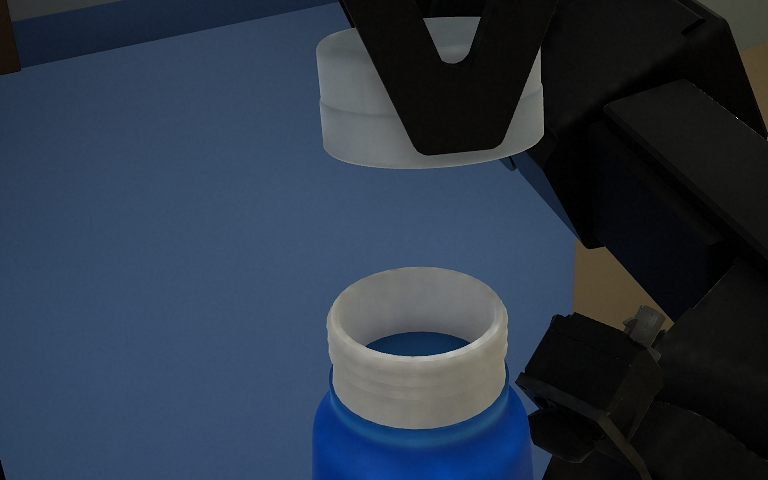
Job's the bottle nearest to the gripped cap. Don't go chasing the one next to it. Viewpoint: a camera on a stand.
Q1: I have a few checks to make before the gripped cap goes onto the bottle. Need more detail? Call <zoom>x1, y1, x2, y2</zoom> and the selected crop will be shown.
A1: <zoom>180, 50, 580, 450</zoom>
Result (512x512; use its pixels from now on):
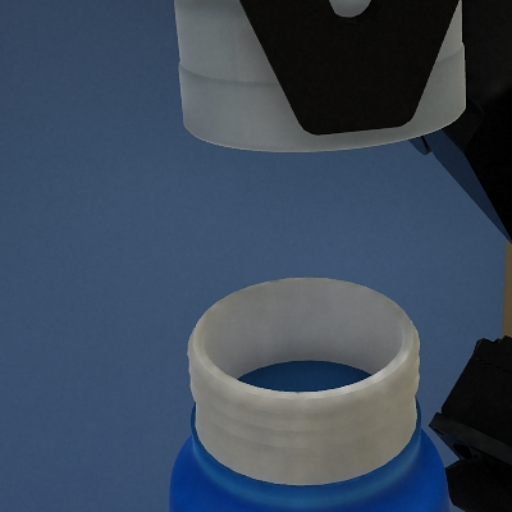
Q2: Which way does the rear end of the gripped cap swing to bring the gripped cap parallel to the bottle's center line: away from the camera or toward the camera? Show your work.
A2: If it were straight, the gripped cap would be seen about 66° from end-on
It's seen about 76° from end-on
Its rear end leans 76 - 66 = 10° away from the camera, so its bottom points toward the camera
So: toward
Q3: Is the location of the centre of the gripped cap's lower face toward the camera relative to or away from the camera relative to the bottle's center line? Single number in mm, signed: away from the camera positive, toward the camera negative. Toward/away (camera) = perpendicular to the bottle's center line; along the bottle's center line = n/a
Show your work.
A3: Bottom at (324, 115), bottle at (302, 334)
Gap along the axis ≈ 32.1 mm
Pushed straight on, it lands at (328, 302)
Its miss has a component of 31.3 px away from the camera
Scale that way ≈ 3.48 px/mm
Offset = 31.3 / 3.48 = 9.0 mm
So: 9.0
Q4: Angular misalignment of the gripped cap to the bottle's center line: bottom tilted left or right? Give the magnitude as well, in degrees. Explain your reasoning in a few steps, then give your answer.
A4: Bottom at (324, 115)
10 mm back along its center line: (320, 47)
If it were straight, that would be at (322, 51)
The difference has a component of 2.4 px left
At about 6.98 px/mm, that's 2.4 / 6.98 = 0.3 mm
Its rear end leans asin(0.3 / 10) = 2° that way, so its bottom points right
So: 2° right
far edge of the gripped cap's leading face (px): (322, 83)
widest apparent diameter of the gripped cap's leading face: 282 px
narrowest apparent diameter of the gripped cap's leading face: 69 px
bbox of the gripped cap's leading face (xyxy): [185, 82, 465, 153]
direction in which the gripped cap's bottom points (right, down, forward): [0.07, 0.94, 0.32]
